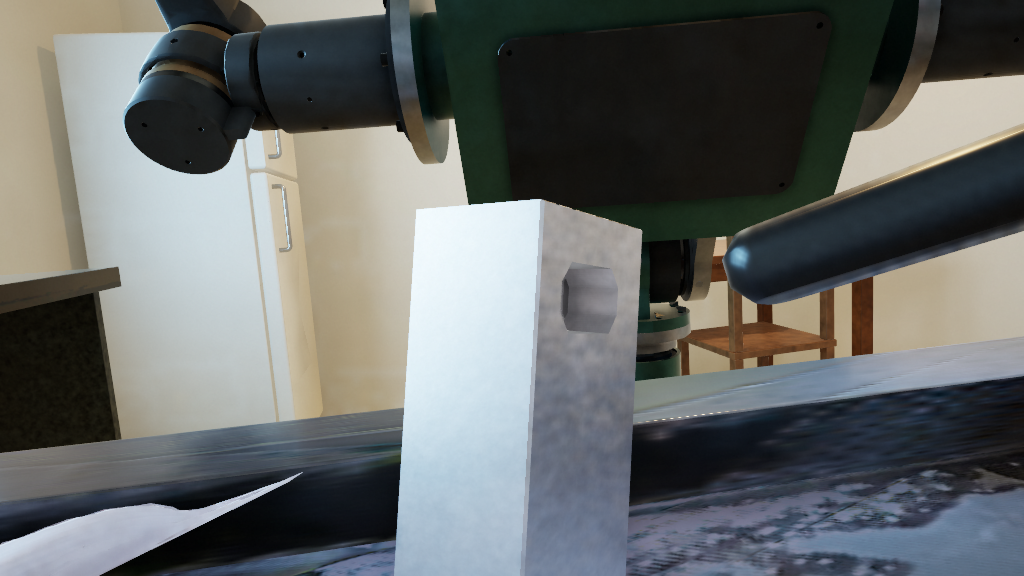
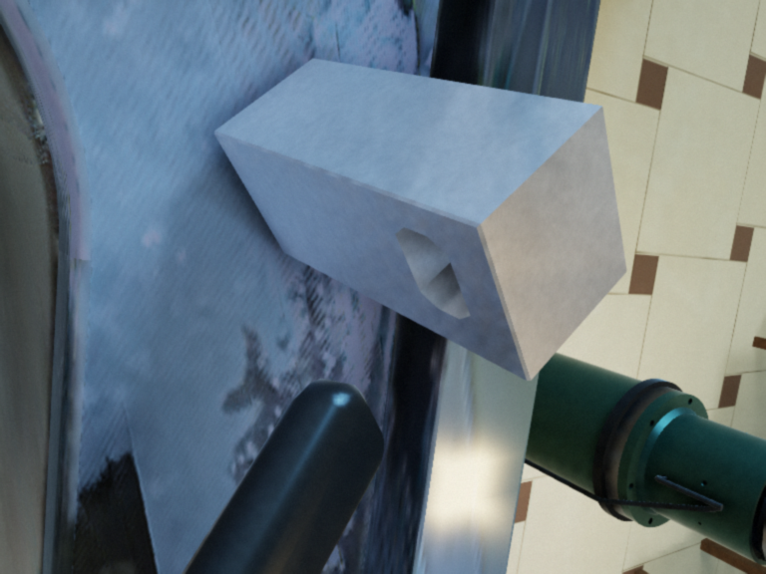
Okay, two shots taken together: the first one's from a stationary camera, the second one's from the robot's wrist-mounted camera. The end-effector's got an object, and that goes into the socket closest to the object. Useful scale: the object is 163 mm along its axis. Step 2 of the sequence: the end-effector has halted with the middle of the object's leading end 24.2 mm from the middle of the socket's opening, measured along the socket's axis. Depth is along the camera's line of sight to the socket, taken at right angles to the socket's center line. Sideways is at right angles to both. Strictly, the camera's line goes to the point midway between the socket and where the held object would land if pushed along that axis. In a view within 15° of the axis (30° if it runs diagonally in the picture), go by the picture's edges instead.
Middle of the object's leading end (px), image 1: (735, 277)
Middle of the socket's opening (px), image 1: (591, 299)
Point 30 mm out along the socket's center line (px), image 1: (767, 306)
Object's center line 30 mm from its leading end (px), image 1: (960, 201)
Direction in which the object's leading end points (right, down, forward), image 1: [-0.73, 0.31, 0.61]
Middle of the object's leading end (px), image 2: (354, 401)
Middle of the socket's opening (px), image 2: (432, 275)
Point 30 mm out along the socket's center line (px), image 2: (301, 402)
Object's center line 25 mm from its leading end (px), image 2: (265, 550)
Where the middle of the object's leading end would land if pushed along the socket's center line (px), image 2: (457, 297)
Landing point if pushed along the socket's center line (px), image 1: (601, 275)

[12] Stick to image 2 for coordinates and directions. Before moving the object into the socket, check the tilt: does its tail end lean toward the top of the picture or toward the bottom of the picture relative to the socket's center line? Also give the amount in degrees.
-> Down, 12°

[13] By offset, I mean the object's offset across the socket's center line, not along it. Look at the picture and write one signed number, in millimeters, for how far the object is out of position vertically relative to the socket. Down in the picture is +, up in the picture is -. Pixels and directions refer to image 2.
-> +5.5 mm

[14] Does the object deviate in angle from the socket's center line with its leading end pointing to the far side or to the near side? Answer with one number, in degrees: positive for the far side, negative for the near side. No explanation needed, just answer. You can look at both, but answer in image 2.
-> 15

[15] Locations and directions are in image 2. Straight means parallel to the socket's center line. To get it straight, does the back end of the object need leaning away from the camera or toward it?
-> Away from the camera

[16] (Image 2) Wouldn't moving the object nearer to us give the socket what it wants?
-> No

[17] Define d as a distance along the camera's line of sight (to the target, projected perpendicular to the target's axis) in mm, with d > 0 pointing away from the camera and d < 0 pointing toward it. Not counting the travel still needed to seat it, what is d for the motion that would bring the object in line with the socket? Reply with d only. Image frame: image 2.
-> 0.7

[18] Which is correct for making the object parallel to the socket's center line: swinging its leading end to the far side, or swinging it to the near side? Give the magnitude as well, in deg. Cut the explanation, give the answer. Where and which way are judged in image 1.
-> Near side, 2°

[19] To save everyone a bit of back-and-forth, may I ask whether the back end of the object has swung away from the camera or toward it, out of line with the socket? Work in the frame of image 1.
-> Toward
